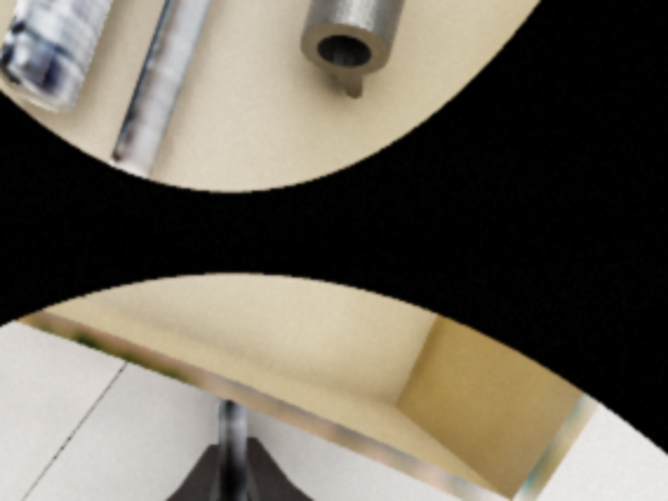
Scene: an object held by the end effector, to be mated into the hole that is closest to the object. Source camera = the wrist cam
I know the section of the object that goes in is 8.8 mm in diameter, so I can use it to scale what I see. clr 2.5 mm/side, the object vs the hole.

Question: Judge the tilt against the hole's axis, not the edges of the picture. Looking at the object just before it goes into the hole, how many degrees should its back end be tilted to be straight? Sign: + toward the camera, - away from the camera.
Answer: -3°
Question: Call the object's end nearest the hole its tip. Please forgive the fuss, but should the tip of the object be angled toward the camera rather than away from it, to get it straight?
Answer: Yes
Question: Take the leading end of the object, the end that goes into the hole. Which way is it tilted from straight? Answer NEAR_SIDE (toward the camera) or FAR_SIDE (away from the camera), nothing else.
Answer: FAR_SIDE
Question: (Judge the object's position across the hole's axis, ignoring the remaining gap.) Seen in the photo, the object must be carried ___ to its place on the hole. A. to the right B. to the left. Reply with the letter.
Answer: A
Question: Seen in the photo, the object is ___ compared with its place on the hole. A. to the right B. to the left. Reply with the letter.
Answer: B
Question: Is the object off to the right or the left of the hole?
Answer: It's off to the left.
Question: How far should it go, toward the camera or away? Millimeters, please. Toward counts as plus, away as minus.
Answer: +6.8 mm
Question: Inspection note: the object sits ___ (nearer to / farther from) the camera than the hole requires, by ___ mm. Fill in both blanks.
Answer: Farther from, 6.8 mm
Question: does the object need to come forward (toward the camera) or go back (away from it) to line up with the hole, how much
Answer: forward, 6.8 mm
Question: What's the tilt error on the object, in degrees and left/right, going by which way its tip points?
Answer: 15° left
